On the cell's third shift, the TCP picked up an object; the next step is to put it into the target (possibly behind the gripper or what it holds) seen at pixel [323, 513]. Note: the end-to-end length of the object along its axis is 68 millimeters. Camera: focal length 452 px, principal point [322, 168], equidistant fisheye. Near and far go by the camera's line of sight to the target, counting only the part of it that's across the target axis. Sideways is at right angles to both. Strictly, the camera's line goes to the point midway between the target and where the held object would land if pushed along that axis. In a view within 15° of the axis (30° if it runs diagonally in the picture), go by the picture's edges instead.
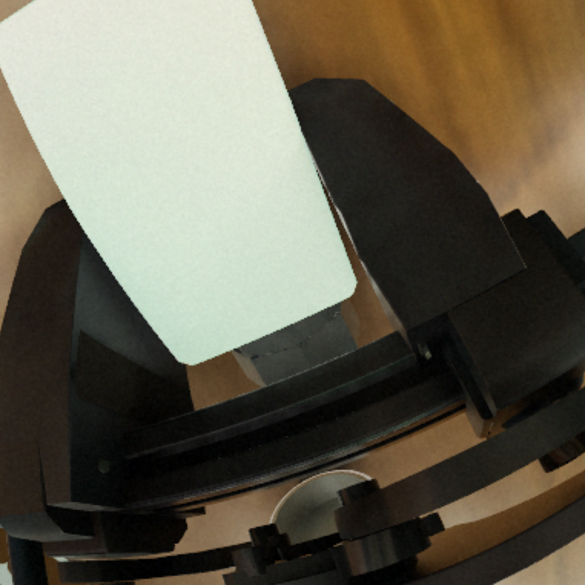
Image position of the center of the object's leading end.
[304, 350]
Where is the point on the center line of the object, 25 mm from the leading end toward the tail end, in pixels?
[238, 228]
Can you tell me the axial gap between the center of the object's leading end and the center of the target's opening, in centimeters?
4.0
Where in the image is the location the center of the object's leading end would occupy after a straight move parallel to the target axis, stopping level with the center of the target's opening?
[383, 482]
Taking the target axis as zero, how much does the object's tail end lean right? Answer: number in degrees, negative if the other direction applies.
0
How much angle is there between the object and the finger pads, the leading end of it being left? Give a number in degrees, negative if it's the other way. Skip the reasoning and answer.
0
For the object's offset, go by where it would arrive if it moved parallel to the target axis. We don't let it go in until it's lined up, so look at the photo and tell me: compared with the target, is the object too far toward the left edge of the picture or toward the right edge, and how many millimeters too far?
Toward the right edge, 15 mm
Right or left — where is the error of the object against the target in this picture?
Right
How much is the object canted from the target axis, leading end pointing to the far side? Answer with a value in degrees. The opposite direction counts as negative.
0
